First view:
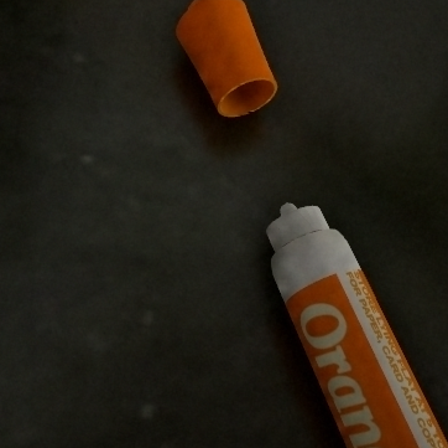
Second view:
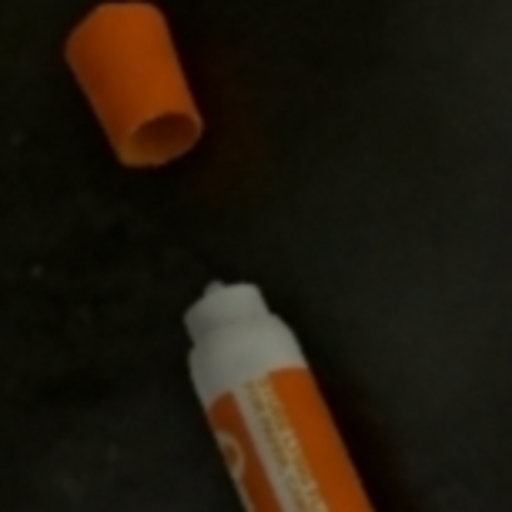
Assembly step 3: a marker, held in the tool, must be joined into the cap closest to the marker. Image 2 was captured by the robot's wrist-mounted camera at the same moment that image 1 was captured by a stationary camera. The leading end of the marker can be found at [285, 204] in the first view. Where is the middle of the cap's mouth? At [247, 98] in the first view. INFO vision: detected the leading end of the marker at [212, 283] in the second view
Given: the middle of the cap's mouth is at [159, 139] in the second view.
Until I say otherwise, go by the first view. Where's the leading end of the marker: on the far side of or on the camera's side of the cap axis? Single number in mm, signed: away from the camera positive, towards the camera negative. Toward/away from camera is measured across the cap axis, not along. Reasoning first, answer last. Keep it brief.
The first view: leading end at [285, 204], cap at [247, 98]
The second view: leading end at [212, 283], cap at [159, 139]
Let g be the gap along the axis, d the offset away from the first view's camera, and s the offset to the right in the first view
s ≈ -2.5 mm
In the first view it looks 23.9 mm out along the axis: 0.88 g + 0.47 d = 23.9
In the second view it looks -1.6 mm across the axis (right is positive): 0.73 d + 0.69 s = -1.6
Solving: g = 27.1 mm, d = 0.2 mm
So: 0.2
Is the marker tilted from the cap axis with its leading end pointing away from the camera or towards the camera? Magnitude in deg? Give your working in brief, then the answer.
If it were straight, the marker would be seen about 71° from end-on
It's seen about 70° from end-on
Its back end leans 71 - 70 = 1° towards the camera, so its leading end points away from the camera
So: away, 1°
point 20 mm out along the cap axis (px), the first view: [282, 171]
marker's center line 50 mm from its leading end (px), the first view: [394, 440]
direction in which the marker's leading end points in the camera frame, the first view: [-0.35, -0.82, 0.46]
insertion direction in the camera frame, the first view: [-0.35, -0.82, 0.45]
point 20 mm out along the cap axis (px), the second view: [203, 237]
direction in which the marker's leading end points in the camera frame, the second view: [-0.40, -0.90, 0.19]
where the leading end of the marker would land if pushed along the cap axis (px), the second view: [153, 149]
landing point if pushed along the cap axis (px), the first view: [237, 102]
